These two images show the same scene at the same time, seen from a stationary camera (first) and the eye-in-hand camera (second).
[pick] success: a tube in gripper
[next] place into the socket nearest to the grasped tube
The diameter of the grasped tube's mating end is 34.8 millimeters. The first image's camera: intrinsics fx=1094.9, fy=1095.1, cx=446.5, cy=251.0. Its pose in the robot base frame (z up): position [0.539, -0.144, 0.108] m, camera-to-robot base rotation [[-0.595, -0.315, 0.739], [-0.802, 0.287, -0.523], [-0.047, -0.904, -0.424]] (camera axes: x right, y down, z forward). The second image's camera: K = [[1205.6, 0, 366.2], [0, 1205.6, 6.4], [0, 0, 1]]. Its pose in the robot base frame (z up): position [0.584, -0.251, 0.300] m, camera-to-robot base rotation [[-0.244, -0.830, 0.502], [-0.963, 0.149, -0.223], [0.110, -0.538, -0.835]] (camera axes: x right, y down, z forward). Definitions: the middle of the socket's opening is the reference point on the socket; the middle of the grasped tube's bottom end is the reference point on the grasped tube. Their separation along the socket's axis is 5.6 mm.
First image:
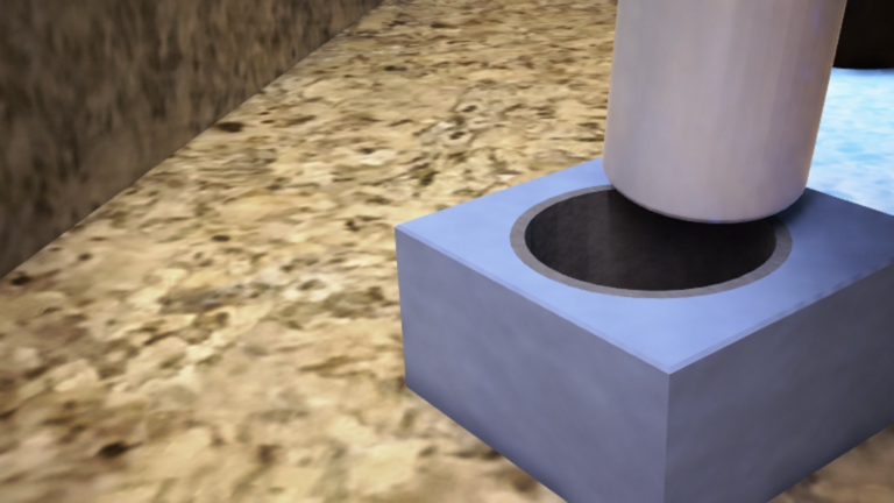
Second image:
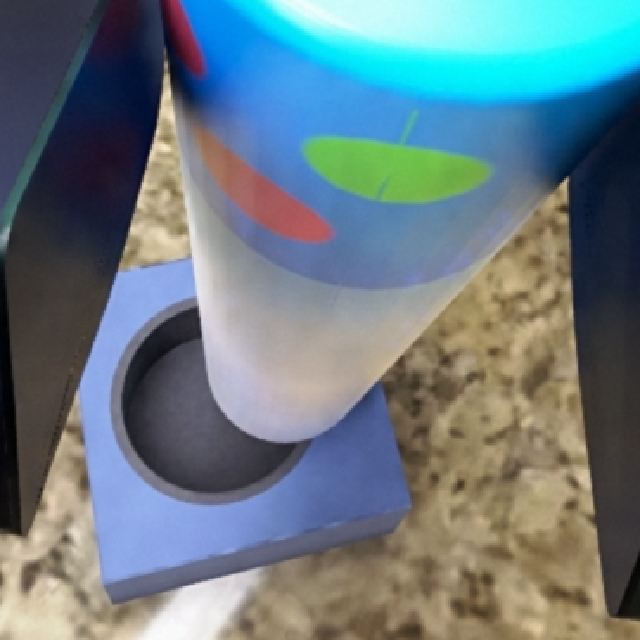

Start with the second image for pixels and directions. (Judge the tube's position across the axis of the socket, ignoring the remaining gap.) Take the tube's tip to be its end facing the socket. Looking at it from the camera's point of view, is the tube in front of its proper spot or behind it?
behind

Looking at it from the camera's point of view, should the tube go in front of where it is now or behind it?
front

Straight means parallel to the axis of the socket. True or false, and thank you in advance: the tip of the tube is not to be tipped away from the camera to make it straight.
True

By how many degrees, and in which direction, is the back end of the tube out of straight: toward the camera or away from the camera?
9°, toward the camera

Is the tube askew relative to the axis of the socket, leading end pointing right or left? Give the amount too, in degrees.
Right, 1°
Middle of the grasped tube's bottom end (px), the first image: (702, 173)
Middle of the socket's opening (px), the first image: (648, 233)
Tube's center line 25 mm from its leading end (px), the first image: (721, 36)
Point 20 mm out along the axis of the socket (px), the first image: (652, 117)
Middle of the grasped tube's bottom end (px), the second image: (286, 359)
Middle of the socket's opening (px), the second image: (217, 394)
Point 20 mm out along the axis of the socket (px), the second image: (217, 367)
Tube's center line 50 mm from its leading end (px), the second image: (294, 321)
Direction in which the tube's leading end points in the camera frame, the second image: [-0.09, 0.40, 0.91]
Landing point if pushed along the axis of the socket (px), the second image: (285, 366)
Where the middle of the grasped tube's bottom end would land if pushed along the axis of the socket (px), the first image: (700, 204)

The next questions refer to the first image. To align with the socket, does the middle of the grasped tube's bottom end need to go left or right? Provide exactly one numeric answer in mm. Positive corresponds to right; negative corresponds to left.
-8.4
